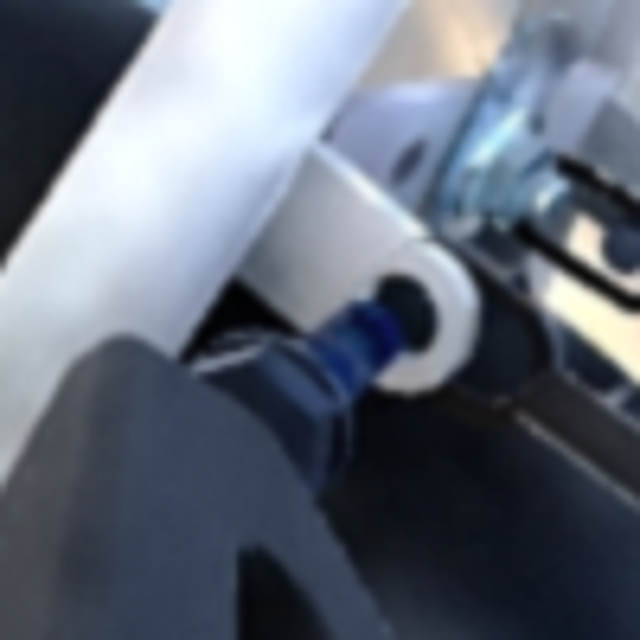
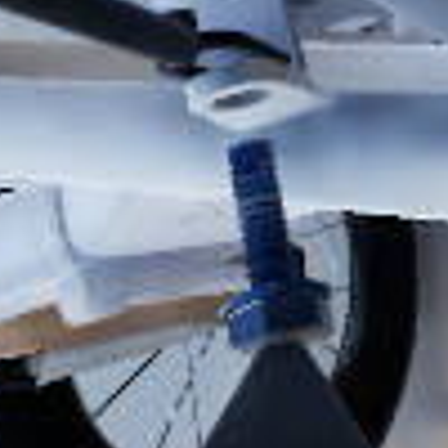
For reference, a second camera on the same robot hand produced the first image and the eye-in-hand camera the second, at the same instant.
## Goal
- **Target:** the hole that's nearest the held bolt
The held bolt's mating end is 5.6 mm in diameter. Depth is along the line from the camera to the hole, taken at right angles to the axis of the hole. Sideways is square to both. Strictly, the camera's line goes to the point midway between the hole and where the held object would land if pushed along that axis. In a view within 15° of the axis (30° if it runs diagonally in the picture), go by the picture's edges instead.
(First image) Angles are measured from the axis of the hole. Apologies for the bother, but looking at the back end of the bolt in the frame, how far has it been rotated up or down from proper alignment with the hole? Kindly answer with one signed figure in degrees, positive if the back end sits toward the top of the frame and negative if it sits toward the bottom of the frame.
-8°
